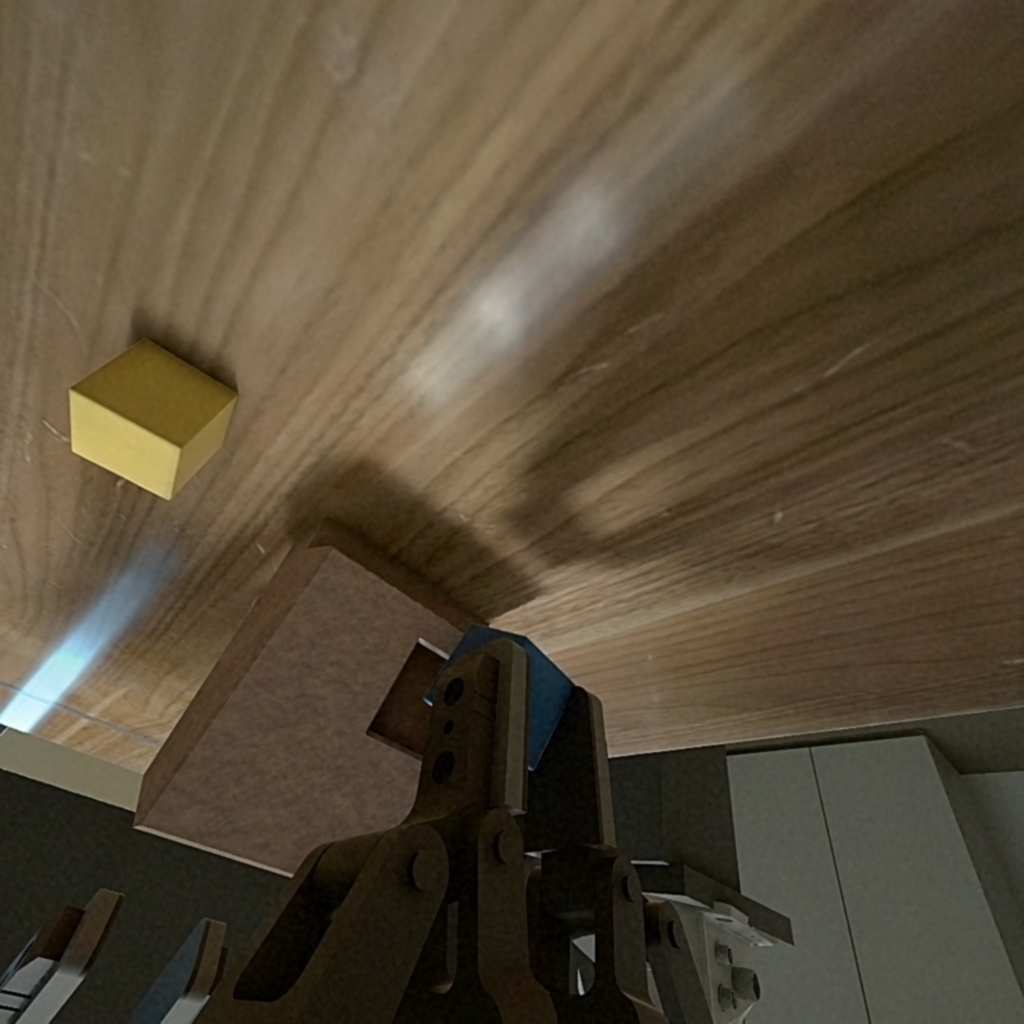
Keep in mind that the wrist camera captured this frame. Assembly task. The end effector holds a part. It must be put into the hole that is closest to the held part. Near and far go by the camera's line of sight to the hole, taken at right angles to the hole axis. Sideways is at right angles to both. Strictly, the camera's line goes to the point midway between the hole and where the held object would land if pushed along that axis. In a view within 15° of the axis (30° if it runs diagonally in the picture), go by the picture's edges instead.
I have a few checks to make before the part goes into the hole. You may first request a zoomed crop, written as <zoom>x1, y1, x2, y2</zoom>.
<zoom>330, 490, 630, 790</zoom>
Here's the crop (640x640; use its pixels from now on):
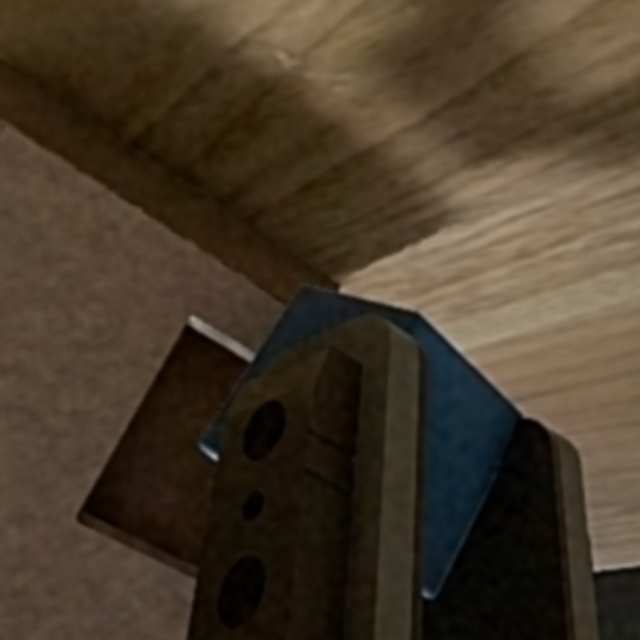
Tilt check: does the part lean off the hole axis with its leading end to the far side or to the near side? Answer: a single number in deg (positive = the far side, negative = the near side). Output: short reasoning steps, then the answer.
If it were straight, the part would be seen about 32° from end-on
It's seen about 38° from end-on
Its rear end leans 38 - 32 = 6° to the far side, so its leading end points to the near side
Answer: -6
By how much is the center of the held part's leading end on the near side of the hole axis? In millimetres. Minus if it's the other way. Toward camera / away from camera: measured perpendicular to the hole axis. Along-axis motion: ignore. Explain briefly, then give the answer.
Leading end at (308, 408), hole at (218, 459)
Gap along the axis ≈ 7.4 mm
Pushed straight in, it lands at (283, 398)
Its miss has a component of 33.8 px to the far side
Scale that way ≈ 6.09 px/mm
Offset = 33.8 / 6.09 = 5.6 mm
Answer: -5.6
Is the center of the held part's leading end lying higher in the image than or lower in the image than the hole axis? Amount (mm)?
Higher, 11.1 mm
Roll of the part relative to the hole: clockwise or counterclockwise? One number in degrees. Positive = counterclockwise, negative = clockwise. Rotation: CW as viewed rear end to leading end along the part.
-6
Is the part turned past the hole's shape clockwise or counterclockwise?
clockwise
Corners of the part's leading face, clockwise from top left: (301, 281), (404, 377), (315, 534), (195, 444)
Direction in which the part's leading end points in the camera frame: [-0.64, 0.03, 0.77]
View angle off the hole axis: 28 deg
